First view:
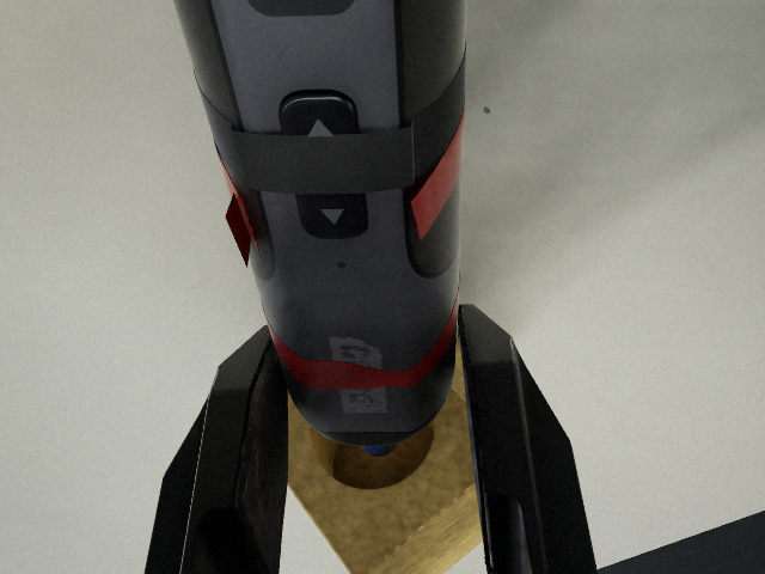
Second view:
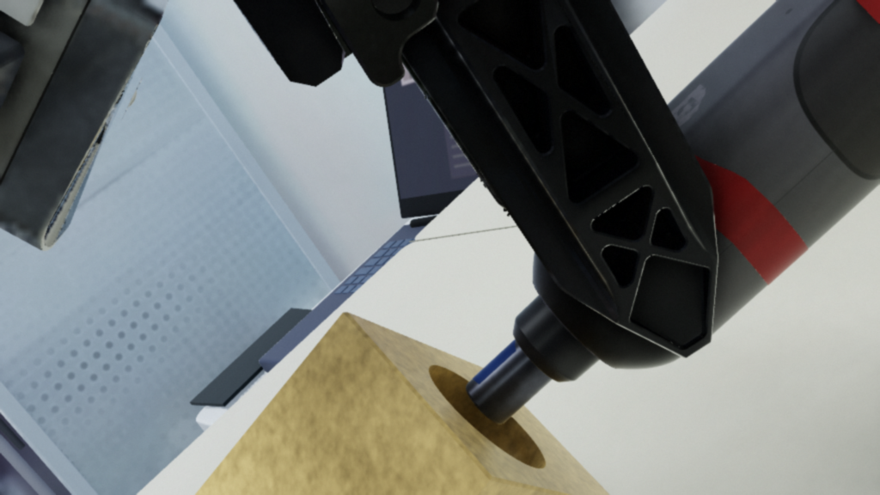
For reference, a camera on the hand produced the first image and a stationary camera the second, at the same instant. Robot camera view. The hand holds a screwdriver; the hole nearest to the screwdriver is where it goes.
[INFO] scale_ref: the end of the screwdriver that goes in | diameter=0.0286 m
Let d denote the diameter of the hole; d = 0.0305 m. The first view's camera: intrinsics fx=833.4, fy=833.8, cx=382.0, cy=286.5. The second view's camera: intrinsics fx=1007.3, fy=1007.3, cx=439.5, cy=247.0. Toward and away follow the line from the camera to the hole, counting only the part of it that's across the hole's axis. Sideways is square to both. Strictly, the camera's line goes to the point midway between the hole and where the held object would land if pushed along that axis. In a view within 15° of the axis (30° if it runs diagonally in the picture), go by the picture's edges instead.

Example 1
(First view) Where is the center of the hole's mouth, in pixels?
(371, 427)
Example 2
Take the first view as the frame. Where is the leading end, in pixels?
(378, 436)
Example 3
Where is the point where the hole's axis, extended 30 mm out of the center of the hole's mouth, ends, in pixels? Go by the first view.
(347, 377)
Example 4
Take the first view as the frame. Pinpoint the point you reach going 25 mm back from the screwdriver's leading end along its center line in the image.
(372, 386)
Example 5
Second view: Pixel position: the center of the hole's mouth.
(487, 415)
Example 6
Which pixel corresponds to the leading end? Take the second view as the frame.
(483, 405)
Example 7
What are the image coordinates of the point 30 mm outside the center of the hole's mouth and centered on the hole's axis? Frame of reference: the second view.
(584, 300)
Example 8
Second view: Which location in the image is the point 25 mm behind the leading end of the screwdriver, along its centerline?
(576, 320)
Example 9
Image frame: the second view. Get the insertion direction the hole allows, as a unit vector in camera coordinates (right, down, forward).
[-0.63, 0.77, 0.12]
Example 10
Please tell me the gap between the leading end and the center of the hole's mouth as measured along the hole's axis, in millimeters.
1.7 mm
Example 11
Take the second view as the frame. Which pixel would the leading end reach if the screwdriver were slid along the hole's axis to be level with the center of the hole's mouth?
(478, 411)
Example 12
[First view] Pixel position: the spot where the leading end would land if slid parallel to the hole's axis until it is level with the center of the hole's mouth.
(379, 439)
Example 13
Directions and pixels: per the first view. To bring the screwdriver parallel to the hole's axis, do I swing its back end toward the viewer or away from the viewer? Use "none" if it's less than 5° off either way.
none
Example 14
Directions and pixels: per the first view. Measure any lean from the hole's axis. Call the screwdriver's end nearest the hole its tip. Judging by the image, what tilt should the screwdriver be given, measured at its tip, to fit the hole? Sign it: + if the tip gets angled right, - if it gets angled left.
8°
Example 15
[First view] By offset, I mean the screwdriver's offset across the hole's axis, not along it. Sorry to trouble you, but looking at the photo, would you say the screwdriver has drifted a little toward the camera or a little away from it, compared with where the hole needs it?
toward
